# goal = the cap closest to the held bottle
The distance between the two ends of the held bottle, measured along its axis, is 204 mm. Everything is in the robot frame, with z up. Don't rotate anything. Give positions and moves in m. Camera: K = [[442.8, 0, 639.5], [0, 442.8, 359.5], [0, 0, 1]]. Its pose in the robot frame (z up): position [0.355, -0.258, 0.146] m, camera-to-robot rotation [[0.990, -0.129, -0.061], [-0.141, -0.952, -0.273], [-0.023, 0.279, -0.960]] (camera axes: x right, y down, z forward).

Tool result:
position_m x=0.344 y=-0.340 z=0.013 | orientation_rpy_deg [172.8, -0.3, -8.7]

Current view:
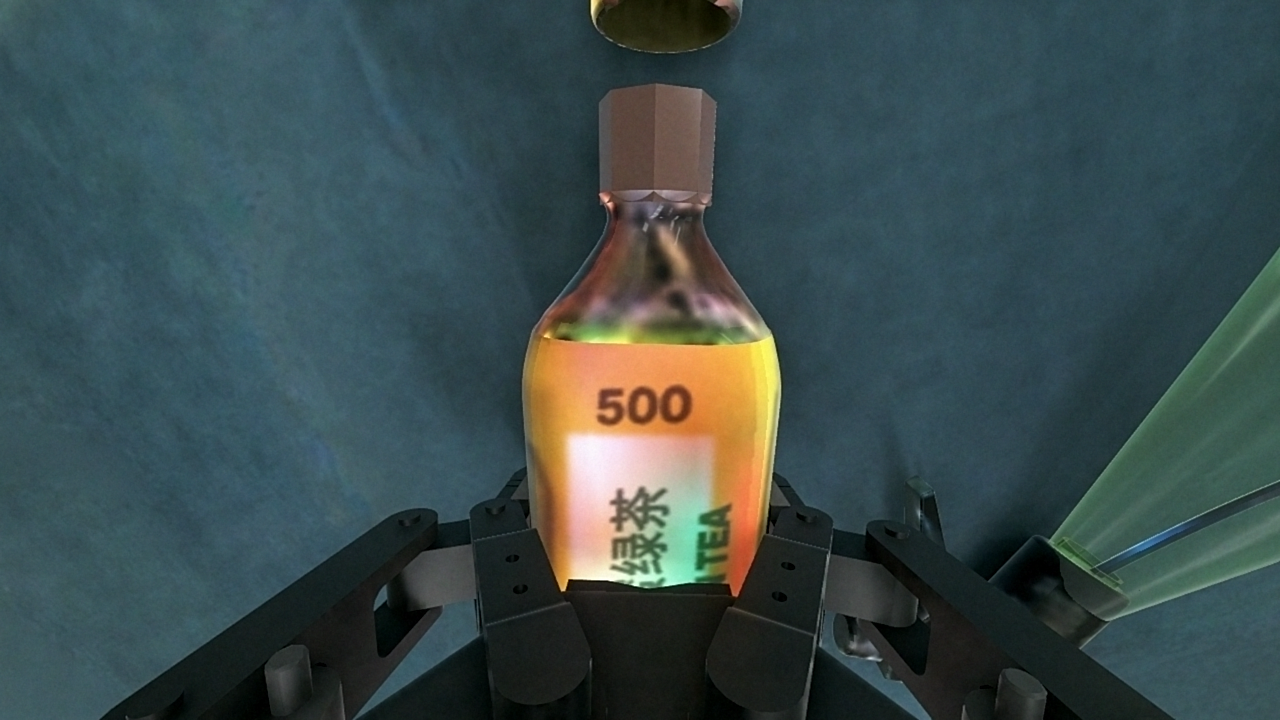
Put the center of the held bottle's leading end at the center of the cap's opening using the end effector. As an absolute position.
x=0.348 y=-0.326 z=0.014
